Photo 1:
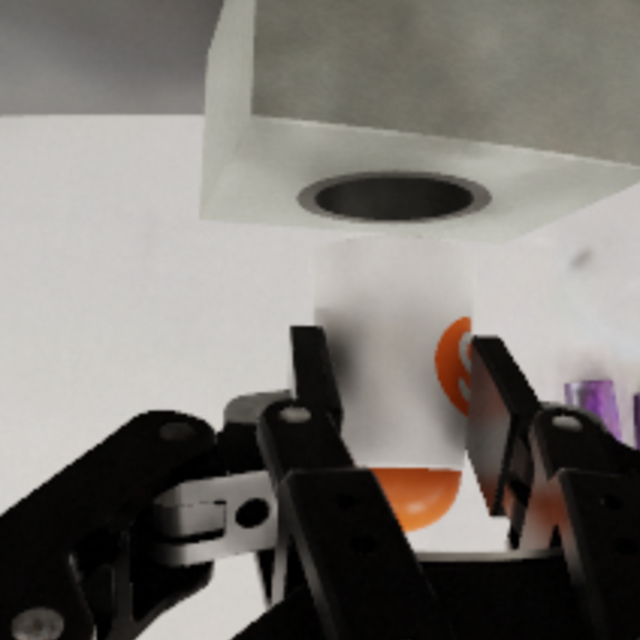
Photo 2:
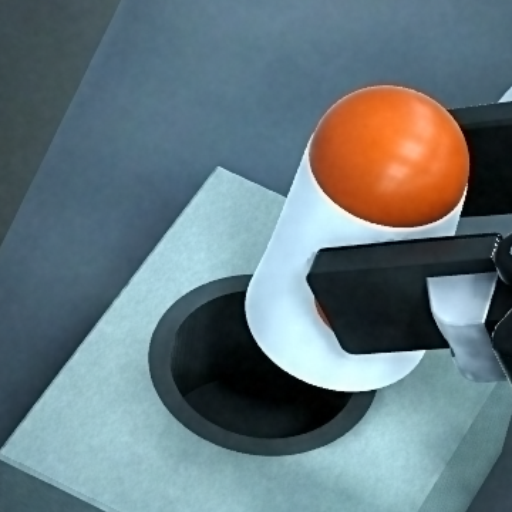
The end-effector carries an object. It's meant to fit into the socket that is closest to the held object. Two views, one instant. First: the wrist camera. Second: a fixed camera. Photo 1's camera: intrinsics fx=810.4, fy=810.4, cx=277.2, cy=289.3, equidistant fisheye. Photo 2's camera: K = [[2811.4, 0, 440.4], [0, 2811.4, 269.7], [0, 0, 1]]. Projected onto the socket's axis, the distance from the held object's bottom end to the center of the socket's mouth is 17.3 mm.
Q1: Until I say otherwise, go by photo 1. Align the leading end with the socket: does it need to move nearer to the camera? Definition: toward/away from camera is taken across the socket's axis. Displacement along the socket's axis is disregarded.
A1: No
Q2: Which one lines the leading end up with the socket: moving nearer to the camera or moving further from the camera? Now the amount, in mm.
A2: Further, 13 mm
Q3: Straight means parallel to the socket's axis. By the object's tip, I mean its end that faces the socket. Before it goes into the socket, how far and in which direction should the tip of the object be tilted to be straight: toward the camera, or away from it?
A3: 5° toward the camera
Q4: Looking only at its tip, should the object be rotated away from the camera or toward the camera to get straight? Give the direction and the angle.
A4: Toward the camera, 5°
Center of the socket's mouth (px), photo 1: [394, 200]
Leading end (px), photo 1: [393, 262]
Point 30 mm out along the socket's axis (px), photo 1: [394, 327]
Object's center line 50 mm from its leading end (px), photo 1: [389, 497]
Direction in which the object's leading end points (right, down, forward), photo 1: [0.04, -0.97, 0.25]
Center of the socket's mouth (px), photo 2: [264, 362]
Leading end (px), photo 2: [337, 316]
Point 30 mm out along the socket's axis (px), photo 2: [279, 265]
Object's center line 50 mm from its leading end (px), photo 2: [394, 145]
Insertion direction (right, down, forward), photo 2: [-0.15, 0.64, 0.75]
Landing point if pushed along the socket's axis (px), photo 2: [327, 371]
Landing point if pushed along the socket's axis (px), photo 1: [392, 185]
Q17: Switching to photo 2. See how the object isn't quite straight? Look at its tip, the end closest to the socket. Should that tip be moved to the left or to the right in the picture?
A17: Right
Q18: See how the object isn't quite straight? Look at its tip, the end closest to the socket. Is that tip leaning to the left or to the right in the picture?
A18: Left
